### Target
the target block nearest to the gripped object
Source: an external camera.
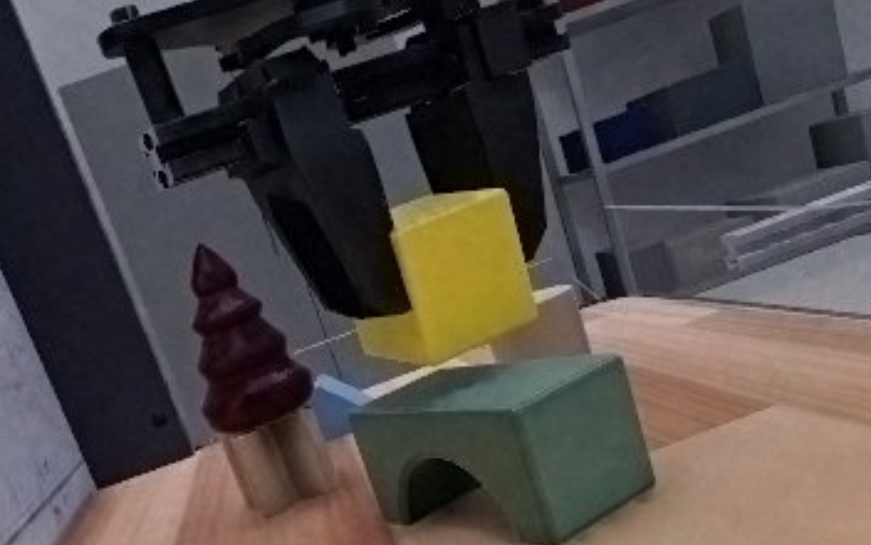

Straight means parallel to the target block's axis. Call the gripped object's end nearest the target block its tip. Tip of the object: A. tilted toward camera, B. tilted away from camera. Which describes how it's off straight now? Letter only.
B
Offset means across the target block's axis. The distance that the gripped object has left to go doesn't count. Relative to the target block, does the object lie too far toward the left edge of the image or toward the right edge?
It lies too far toward the left edge.
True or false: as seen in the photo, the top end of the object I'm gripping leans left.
False
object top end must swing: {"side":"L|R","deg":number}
{"side":"L","deg":3}
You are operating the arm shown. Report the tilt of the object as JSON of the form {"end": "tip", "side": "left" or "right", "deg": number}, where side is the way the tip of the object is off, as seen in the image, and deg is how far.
{"end": "tip", "side": "left", "deg": 3}
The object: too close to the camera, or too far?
Too far
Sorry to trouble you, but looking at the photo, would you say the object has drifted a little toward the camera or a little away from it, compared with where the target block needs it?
away
